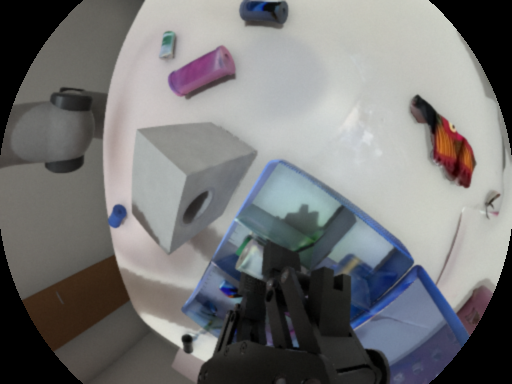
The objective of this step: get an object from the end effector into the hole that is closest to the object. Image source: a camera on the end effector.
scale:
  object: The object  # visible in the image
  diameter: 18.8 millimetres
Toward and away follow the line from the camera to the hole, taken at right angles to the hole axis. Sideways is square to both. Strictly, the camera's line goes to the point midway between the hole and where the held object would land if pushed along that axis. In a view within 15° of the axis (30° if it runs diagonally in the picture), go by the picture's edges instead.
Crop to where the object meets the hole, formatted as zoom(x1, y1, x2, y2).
zoom(150, 150, 290, 290)
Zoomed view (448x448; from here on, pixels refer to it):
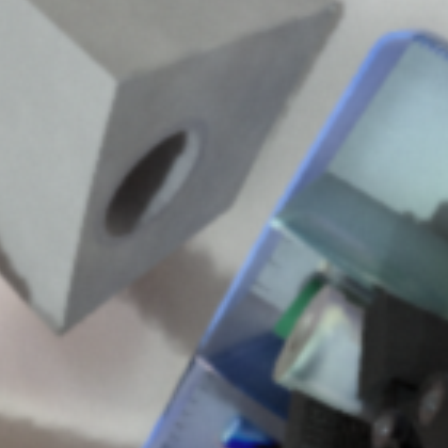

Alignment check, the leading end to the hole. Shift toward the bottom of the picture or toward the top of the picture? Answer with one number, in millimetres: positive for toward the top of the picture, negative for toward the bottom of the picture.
3.2

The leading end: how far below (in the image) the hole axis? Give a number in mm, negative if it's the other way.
3.2

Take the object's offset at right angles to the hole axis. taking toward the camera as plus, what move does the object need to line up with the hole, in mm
+5.0 mm

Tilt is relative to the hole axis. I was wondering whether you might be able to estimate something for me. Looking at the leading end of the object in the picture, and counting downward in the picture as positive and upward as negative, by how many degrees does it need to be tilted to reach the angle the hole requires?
-9°

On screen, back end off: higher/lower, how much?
Higher, 9°

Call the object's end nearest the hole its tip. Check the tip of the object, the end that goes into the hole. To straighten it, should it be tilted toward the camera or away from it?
Away from it

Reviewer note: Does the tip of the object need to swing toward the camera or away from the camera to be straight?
The tip needs to swing 11° away from the camera.
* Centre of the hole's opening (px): (153, 185)
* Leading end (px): (300, 332)
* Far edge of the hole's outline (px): (169, 200)
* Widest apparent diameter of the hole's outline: 136 px
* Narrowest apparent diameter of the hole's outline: 49 px
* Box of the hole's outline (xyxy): [104, 129, 200, 237]
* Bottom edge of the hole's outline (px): (109, 236)
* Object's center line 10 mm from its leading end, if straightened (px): (347, 368)
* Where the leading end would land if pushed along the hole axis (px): (149, 205)
